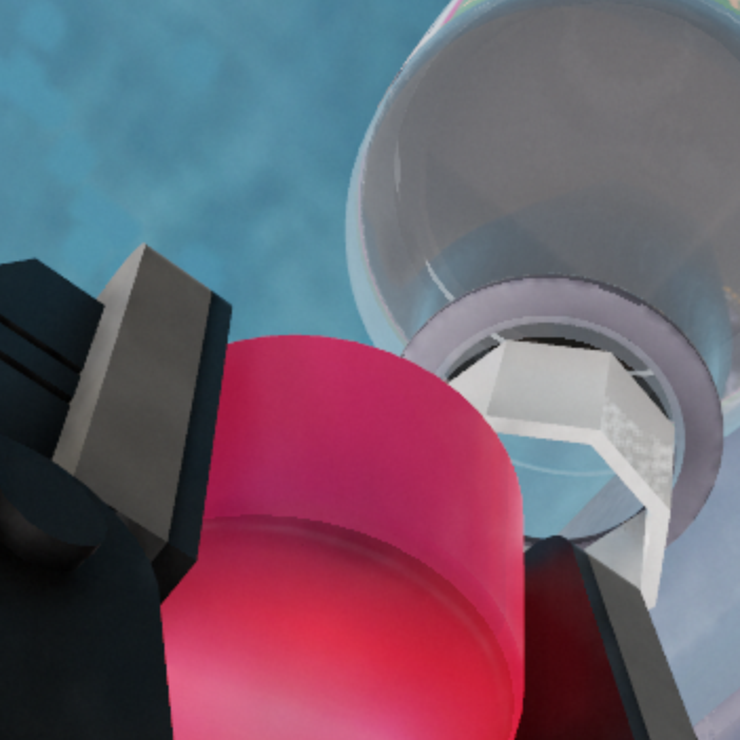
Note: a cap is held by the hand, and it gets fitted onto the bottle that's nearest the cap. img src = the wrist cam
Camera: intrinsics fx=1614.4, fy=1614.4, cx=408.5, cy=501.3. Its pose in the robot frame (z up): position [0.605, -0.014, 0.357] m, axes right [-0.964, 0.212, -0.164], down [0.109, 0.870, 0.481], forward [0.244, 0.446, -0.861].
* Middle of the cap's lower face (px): (310, 518)
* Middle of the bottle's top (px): (529, 541)
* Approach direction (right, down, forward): [0.16, -0.48, 0.86]
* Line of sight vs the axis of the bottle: 31 degrees
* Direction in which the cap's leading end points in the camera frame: [0.06, -0.60, 0.80]
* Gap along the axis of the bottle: 23 mm
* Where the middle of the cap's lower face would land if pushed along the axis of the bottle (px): (371, 380)
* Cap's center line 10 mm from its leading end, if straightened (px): (276, 594)
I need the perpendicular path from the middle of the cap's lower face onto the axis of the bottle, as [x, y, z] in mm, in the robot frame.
[-10.3, 16.8, 0.0]
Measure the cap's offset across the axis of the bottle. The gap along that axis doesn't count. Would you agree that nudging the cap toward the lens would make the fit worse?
Yes
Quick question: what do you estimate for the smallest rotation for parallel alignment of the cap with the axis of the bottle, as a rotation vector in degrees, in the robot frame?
[9, 4, 0]
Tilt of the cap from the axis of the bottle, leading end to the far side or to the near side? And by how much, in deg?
6 degrees to the near side
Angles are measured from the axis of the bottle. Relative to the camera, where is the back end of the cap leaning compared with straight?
Away from the camera
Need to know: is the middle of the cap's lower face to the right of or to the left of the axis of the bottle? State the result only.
Left
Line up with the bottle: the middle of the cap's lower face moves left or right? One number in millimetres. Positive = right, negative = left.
17
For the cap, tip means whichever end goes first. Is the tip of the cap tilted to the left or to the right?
The tip is tilted to the left.
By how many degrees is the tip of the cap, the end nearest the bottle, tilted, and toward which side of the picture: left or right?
8° to the left
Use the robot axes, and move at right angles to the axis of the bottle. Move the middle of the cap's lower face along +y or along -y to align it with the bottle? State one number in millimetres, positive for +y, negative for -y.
17
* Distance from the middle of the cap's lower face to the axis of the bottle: 20 mm
